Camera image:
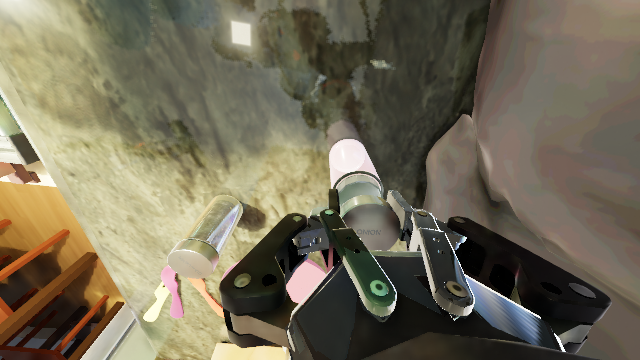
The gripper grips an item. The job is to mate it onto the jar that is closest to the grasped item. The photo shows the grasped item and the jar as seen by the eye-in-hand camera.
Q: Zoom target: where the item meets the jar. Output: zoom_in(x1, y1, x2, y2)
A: zoom_in(310, 170, 410, 270)
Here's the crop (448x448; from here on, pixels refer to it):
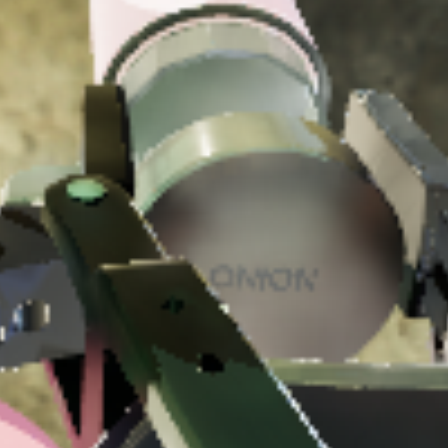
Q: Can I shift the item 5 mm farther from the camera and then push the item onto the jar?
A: No. That move goes the wrong way. Tilt the item's back end 2.5 degrees left and 9.2 degrees farther from the camera, pivoting on its leading end. Move the item 5 mm closer to the camera. Then guide it straight on.
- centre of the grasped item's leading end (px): [246, 231]
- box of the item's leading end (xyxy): [113, 109, 380, 340]
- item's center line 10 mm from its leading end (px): [258, 266]
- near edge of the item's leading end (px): [214, 114]
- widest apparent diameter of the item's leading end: 270 px
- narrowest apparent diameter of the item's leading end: 229 px
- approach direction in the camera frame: [0.01, -0.50, 0.86]
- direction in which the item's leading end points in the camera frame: [0.01, -0.35, 0.94]
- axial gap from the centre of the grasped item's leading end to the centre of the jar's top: 19 mm
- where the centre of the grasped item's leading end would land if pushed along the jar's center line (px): [227, 161]
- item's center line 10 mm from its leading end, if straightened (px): [257, 275]
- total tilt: 9.6 degrees
